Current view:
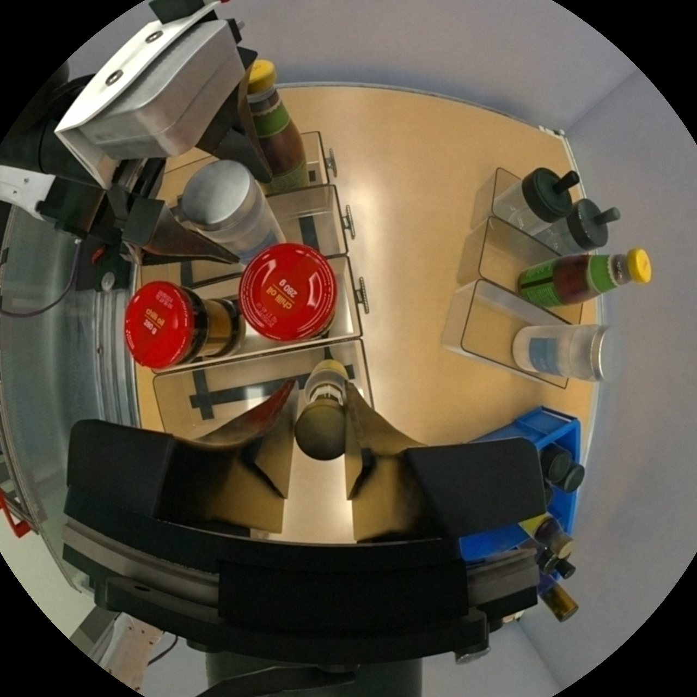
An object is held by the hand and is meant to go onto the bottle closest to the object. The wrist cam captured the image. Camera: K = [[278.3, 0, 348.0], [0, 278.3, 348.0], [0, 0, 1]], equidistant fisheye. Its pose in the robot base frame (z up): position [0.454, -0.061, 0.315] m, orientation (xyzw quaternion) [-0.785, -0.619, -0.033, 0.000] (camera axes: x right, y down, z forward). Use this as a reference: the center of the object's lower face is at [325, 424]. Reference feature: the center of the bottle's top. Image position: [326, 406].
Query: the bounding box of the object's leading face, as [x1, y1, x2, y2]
[299, 399, 351, 448]
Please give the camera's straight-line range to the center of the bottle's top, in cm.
17.5 cm
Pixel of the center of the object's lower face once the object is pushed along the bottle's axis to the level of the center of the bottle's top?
[326, 409]
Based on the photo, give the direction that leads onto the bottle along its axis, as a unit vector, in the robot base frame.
[0.00, 0.00, -1.00]
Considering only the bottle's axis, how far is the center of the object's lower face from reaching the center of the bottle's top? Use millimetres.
Can't tell exactly when looking along the axis: roughly 16 to 34 mm. A look from the side would settle it.
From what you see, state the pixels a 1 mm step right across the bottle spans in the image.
1.6
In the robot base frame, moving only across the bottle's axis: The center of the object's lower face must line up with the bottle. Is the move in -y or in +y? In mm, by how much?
+y, 0.4 mm
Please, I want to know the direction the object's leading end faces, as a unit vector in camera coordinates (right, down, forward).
[-0.05, 0.03, 1.00]
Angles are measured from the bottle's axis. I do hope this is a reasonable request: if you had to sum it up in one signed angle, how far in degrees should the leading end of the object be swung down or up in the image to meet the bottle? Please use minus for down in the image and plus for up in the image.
+4°
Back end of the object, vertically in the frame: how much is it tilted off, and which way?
4°, up
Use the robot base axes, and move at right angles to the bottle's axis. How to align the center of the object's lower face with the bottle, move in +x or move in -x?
-x
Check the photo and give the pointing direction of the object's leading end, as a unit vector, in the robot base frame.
[0.07, -0.02, -1.00]
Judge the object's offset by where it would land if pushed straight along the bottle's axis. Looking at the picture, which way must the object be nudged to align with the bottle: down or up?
Up
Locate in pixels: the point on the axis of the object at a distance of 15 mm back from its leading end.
[324, 432]
